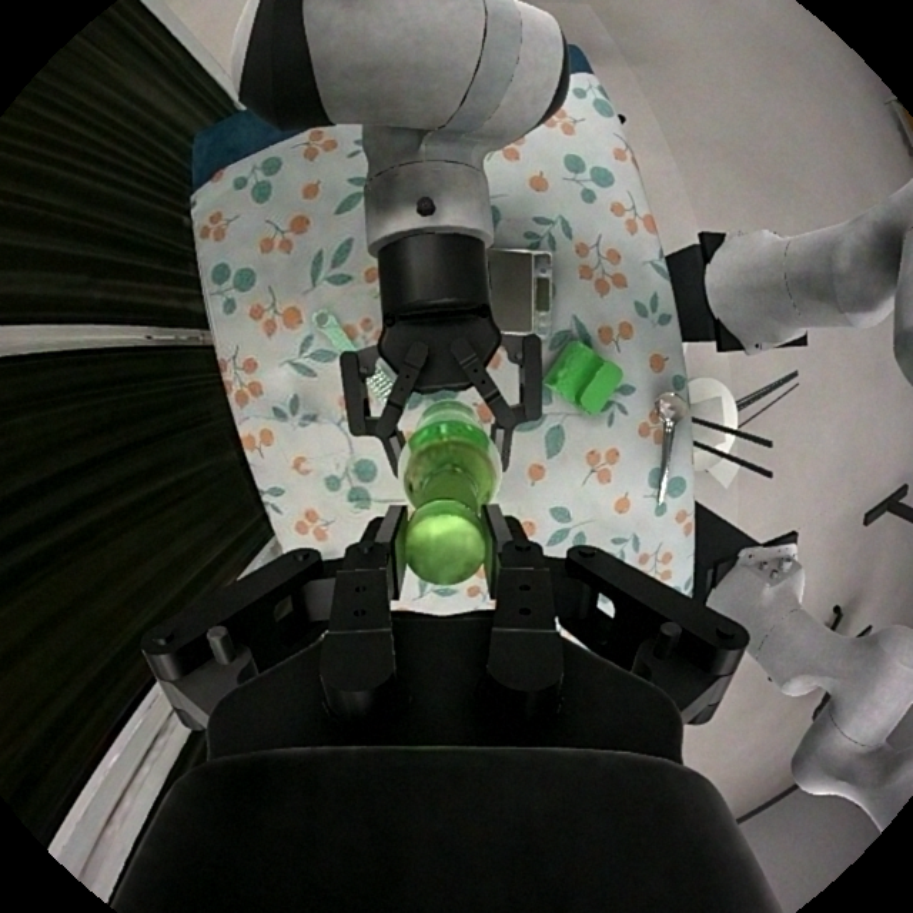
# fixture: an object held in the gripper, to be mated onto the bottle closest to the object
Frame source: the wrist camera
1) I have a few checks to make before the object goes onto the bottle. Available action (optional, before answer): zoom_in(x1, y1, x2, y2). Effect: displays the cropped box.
zoom_in(360, 450, 510, 600)
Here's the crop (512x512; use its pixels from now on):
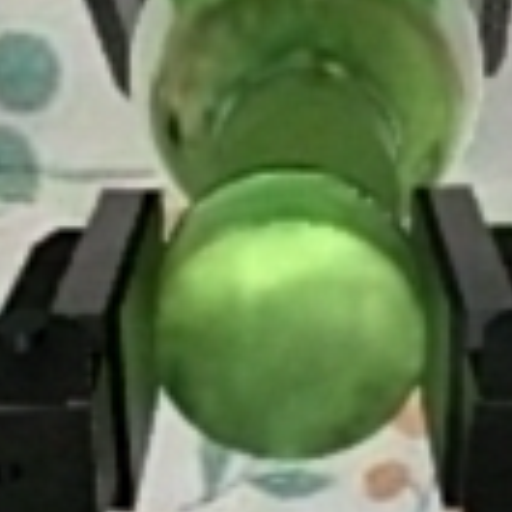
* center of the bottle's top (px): x=308, y=196
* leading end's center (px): x=288, y=282
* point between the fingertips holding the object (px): x=288, y=285
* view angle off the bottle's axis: 21.3 degrees
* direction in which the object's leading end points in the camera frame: [-0.03, -0.24, 0.97]
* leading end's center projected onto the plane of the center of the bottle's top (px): x=291, y=197

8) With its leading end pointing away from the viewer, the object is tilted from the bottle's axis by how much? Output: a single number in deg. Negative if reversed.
-0.1

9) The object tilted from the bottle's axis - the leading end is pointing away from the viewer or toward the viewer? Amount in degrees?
0.1 degrees toward

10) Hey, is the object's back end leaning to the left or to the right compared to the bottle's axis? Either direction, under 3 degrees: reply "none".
none

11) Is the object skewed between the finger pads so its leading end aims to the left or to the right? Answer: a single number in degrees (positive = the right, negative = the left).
-0.2

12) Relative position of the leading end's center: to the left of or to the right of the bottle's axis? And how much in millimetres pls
2 mm left
